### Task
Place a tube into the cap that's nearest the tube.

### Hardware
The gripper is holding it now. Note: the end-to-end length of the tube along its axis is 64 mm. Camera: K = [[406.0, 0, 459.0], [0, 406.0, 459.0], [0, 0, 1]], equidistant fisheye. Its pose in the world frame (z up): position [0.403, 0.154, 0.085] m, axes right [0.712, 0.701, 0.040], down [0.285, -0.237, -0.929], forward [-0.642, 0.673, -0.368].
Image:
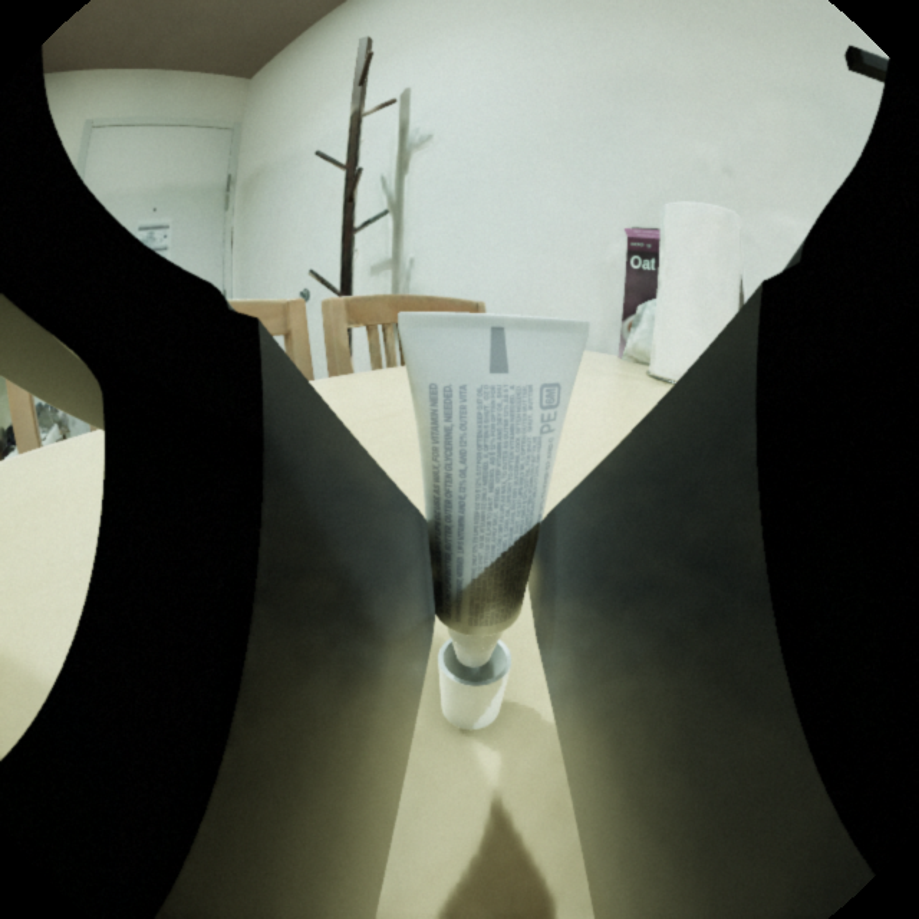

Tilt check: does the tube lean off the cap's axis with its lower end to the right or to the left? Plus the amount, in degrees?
0°

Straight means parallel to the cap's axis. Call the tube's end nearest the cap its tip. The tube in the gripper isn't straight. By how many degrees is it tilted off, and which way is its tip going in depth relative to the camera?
4°, tip away from the camera

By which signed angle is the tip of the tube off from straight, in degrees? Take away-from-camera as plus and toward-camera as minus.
+4°

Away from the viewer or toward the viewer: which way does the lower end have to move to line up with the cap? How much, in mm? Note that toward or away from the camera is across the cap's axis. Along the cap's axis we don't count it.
away, 0.2 mm

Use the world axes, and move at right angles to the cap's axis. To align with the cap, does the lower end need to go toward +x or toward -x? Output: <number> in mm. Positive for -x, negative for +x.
-0.2

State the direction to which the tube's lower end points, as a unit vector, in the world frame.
[-0.05, 0.06, -1.00]

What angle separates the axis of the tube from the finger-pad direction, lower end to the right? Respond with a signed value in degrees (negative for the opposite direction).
-3

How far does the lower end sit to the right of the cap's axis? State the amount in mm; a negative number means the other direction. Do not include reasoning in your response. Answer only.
-0.4

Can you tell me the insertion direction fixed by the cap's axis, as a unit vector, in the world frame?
[0.00, 0.00, -1.00]
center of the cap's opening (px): (475, 657)
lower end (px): (473, 655)
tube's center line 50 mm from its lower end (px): (492, 419)
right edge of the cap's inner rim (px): (506, 659)
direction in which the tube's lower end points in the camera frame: [-0.03, 0.90, 0.44]

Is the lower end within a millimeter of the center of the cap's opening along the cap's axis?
yes
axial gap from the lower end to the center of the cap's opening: 0.9 mm
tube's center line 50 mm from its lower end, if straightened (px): (492, 411)
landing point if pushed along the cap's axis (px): (472, 658)
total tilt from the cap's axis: 4°
